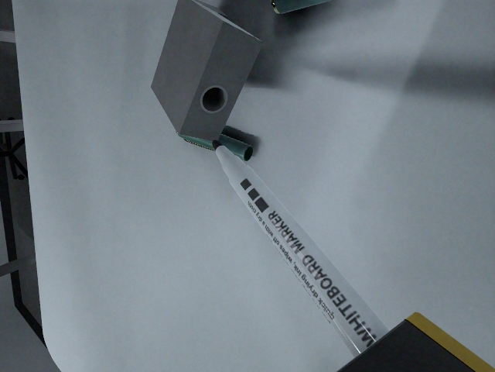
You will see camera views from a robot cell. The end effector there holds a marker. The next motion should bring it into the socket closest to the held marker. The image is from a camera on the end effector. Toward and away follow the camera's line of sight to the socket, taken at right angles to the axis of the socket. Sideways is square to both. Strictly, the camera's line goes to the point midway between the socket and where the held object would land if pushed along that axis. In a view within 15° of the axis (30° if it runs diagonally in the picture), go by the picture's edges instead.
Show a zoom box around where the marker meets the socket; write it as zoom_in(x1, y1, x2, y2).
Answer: zoom_in(130, 70, 280, 220)
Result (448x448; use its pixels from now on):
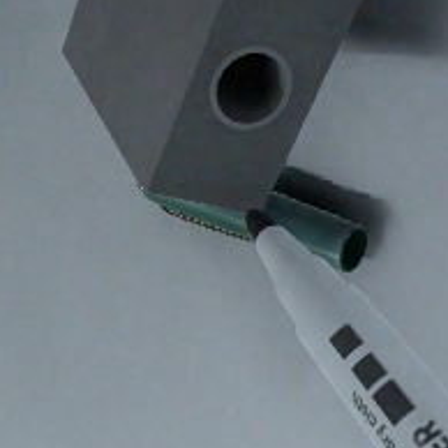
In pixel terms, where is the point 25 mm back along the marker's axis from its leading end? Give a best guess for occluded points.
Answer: (316, 298)
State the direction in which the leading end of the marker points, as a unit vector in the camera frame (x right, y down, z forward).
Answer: [-0.48, -0.61, 0.63]
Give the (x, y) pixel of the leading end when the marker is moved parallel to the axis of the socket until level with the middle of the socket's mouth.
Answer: (228, 182)
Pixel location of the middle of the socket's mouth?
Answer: (251, 89)
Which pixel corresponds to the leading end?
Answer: (249, 212)
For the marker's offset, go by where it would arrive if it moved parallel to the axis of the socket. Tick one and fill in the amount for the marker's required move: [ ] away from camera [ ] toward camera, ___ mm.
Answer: Toward camera, 11.6 mm
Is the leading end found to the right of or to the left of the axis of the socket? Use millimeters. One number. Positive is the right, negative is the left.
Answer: -12.9
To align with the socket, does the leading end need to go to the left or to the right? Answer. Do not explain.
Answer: right
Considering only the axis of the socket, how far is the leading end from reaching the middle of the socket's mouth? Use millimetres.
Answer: 9.9 mm
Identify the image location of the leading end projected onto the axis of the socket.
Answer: (275, 116)
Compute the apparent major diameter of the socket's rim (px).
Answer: 75
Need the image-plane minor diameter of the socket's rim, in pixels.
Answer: 64
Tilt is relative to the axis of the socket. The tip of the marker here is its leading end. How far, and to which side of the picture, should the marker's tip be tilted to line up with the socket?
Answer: 1.6° to the right
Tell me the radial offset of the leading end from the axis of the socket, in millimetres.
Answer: 17.3
